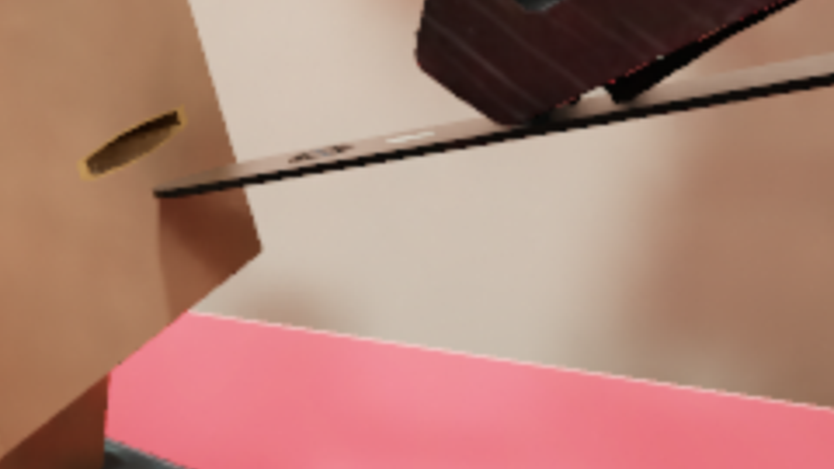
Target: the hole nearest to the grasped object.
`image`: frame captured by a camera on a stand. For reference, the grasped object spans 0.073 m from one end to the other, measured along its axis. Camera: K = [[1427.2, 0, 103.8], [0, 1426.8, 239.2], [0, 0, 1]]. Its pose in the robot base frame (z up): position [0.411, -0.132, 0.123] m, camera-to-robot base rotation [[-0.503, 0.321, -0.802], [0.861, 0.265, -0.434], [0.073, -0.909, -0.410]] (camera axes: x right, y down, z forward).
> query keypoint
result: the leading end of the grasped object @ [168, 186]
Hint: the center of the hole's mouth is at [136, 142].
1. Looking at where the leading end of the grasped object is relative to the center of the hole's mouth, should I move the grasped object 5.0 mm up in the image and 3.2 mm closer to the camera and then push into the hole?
Yes. It's already straight, so go ahead.
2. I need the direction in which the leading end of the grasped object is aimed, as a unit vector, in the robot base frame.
[-0.01, -0.91, -0.41]
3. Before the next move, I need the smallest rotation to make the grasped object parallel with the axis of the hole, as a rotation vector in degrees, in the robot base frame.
[1, 0, 1]
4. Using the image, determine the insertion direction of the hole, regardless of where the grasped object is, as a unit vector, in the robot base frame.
[0.00, -0.91, -0.42]
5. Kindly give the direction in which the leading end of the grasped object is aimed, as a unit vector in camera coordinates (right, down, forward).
[-0.81, 0.13, 0.57]
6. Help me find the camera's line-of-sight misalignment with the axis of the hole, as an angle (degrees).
57°
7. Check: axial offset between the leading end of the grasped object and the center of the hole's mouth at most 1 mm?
yes
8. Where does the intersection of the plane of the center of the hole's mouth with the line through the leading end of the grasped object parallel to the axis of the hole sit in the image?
[162, 187]
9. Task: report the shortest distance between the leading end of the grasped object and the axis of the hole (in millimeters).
6.0 mm
